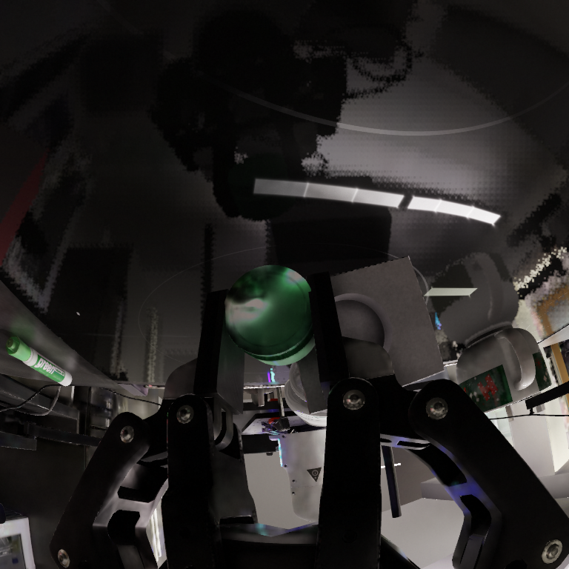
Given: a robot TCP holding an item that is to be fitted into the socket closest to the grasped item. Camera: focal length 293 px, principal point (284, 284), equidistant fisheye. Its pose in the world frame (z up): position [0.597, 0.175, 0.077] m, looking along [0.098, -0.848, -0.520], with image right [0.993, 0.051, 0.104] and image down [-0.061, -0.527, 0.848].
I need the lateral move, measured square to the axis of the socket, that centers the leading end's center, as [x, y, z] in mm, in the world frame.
[26.9, 2.3, 6.6]
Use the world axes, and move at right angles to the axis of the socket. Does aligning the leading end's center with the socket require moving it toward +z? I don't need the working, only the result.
Yes
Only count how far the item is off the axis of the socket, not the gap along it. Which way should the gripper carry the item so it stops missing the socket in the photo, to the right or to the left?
It should carry it to the right.
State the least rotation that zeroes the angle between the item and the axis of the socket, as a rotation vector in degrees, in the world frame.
[8, 3, -6]
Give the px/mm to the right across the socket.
2.6
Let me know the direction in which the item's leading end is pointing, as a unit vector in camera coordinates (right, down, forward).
[0.19, 0.38, 0.90]
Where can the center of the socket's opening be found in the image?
(352, 333)
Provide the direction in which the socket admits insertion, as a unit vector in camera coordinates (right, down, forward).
[0.07, 0.26, 0.96]
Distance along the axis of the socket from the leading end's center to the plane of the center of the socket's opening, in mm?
Can't tell exactly when looking along the axis: about 0 to 12 mm. A look from the side would help.
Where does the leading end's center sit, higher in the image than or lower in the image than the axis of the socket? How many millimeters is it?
Higher, 3.4 mm
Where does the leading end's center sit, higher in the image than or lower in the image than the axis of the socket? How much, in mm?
Higher, 3.4 mm
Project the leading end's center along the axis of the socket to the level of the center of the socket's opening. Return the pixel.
(280, 326)
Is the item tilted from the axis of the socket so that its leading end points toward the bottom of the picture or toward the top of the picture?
Down
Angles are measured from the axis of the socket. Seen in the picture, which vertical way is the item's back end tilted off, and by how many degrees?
Up, 7°
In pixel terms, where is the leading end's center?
(279, 324)
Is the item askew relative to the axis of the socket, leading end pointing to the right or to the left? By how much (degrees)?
Right, 7 deg
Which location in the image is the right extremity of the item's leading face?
(321, 322)
